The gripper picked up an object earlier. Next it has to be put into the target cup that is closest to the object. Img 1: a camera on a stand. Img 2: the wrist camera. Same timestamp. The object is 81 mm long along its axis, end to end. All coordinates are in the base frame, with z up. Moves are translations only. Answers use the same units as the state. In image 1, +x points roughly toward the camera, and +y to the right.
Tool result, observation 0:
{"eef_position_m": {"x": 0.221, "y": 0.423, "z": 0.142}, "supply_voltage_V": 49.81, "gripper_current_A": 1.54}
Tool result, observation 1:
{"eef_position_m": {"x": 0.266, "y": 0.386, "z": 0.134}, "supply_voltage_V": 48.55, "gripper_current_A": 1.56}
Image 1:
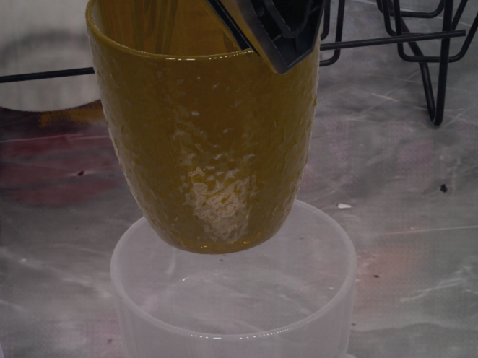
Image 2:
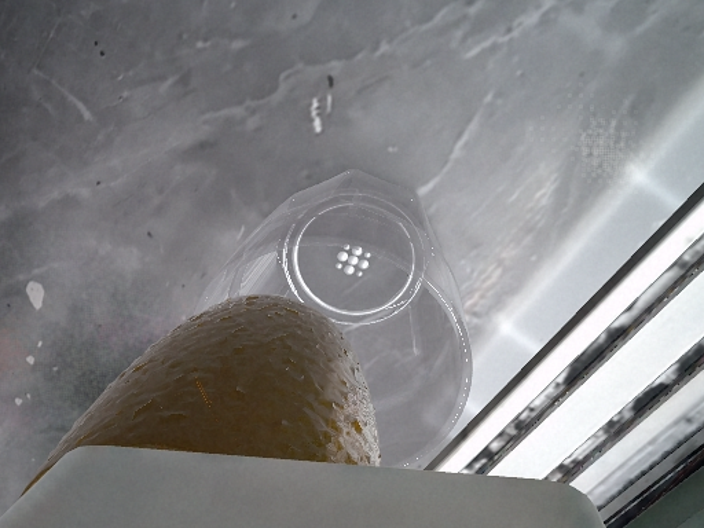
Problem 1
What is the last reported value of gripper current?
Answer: 1.56 A
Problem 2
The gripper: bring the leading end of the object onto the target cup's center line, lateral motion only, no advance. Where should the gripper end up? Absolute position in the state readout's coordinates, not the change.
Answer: {"x": 0.280, "y": 0.390, "z": 0.134}
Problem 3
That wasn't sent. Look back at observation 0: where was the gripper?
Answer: {"x": 0.221, "y": 0.423, "z": 0.142}
